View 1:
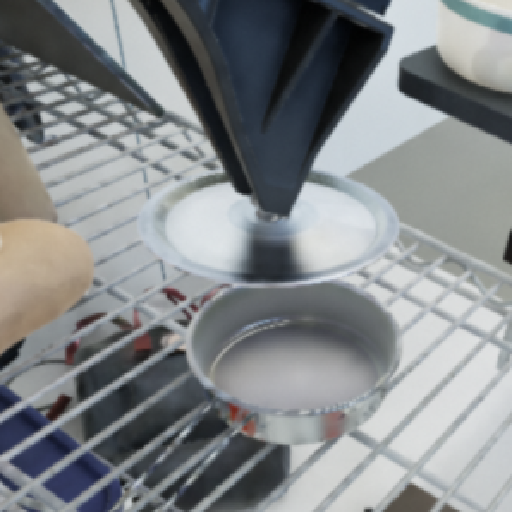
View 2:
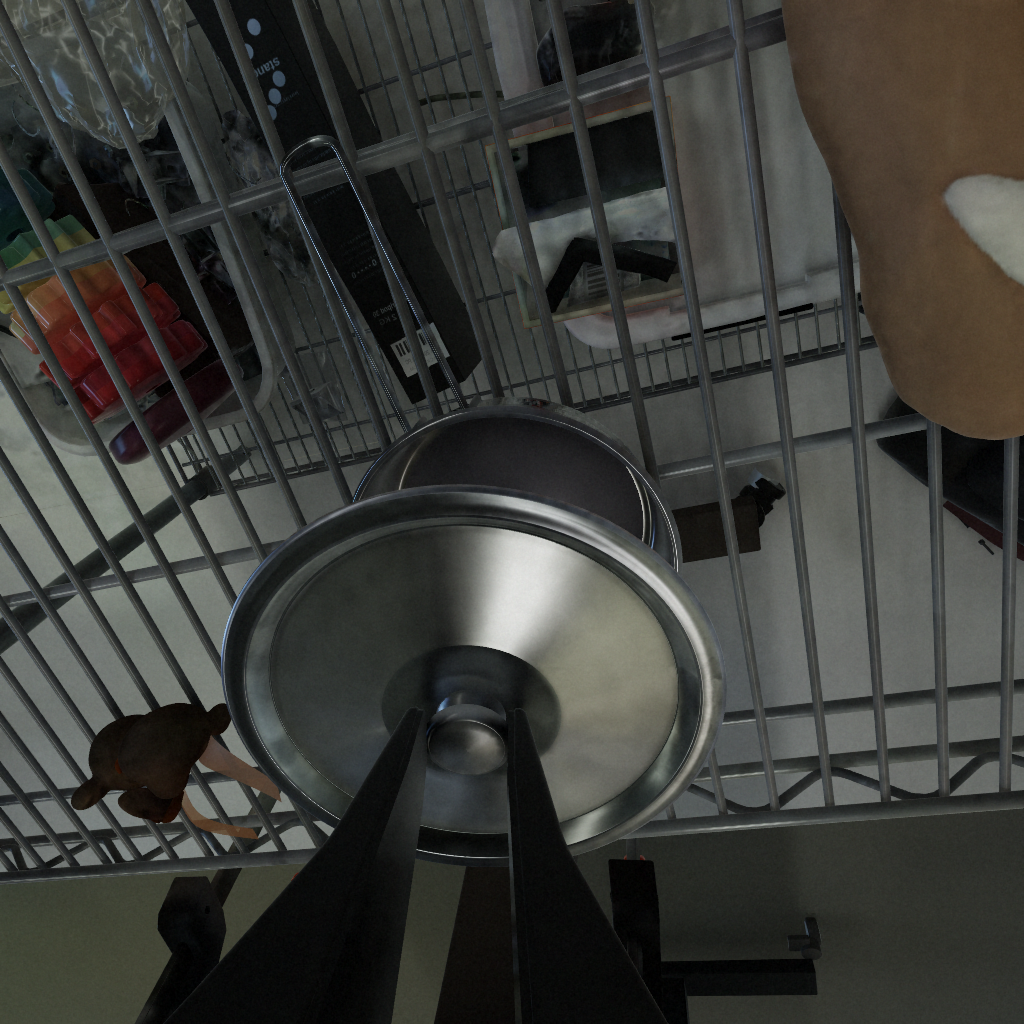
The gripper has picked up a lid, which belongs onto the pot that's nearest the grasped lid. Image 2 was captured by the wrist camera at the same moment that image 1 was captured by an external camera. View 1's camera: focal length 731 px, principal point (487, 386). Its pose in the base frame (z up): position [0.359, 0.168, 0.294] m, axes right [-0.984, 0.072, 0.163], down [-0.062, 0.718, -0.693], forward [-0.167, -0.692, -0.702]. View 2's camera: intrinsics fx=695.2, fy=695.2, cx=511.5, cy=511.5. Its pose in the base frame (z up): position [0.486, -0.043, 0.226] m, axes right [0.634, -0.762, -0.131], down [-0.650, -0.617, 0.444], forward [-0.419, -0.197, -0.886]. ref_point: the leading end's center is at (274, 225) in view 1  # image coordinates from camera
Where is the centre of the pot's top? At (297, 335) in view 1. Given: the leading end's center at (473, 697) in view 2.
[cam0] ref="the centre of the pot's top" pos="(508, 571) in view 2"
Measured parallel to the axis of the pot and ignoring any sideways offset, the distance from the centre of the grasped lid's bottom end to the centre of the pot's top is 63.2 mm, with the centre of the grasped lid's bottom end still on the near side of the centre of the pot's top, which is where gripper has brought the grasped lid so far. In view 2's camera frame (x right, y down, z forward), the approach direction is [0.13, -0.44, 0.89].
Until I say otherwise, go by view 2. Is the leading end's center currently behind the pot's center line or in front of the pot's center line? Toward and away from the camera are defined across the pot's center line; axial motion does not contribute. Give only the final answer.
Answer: in front
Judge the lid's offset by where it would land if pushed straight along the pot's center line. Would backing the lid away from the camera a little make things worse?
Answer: No
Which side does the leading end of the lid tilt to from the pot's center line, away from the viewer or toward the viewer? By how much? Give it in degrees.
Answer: toward, 1 degree
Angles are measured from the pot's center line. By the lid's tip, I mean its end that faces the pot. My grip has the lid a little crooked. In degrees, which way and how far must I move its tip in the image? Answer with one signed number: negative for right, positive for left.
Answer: -6°
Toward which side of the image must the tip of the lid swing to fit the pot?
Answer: Right
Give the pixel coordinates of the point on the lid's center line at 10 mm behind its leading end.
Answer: (468, 735)
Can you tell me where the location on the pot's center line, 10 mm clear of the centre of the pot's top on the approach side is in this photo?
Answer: (503, 590)
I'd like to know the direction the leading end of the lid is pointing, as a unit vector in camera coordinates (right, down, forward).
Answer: [0.04, -0.48, 0.87]
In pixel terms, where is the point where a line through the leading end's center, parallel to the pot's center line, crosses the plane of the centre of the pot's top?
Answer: (513, 545)
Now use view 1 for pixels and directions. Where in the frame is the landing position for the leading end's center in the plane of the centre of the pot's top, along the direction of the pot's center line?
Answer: (280, 340)
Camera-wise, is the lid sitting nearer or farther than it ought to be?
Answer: nearer
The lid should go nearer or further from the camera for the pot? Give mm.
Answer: Further, 3 mm.
